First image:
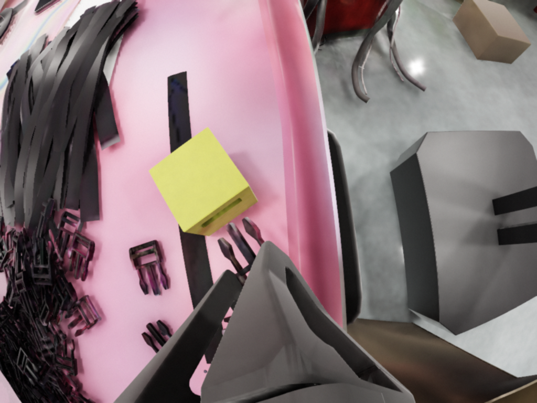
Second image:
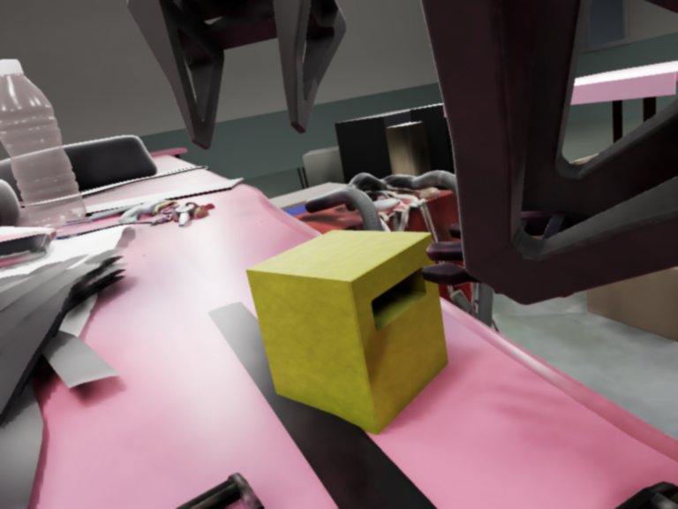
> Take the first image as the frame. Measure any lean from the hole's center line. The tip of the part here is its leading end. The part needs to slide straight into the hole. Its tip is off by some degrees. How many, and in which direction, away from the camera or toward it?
3 degrees, away from the camera.
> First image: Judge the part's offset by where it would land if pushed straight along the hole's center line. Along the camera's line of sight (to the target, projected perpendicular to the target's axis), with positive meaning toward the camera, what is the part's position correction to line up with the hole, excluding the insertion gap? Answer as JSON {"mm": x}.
{"mm": -13}
